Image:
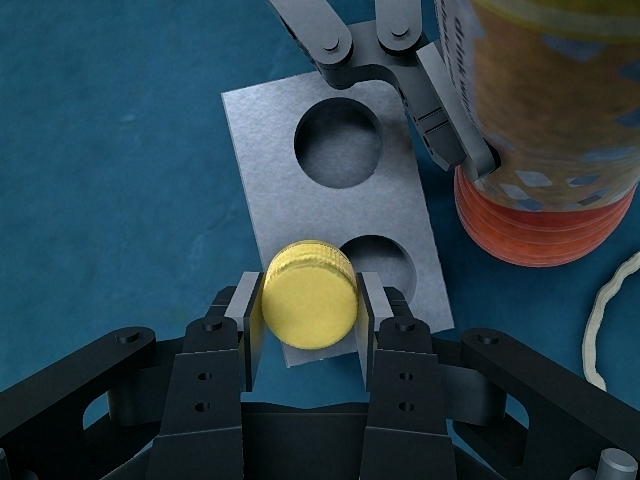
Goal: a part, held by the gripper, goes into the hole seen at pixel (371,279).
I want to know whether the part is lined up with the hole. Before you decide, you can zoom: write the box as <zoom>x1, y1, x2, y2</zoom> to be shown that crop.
<zoom>130, 80, 490, 440</zoom>
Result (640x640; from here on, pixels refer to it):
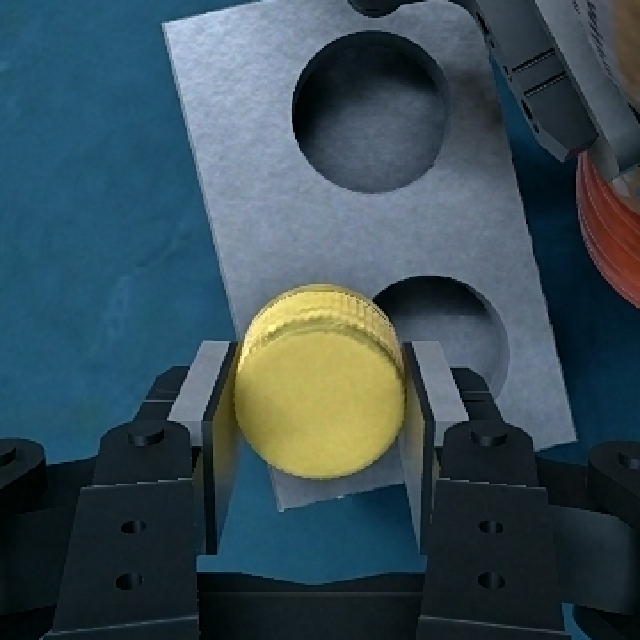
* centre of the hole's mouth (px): [429, 355]
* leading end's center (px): [321, 360]
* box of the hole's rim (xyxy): [349, 275, 509, 435]
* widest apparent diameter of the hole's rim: 161 px
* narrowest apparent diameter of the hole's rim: 159 px
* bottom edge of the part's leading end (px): [321, 432]
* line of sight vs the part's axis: 22 deg
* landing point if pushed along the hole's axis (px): [321, 354]
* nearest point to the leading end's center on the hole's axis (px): [436, 361]

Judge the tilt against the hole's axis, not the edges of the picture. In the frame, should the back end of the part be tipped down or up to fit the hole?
up

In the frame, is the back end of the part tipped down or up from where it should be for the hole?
down
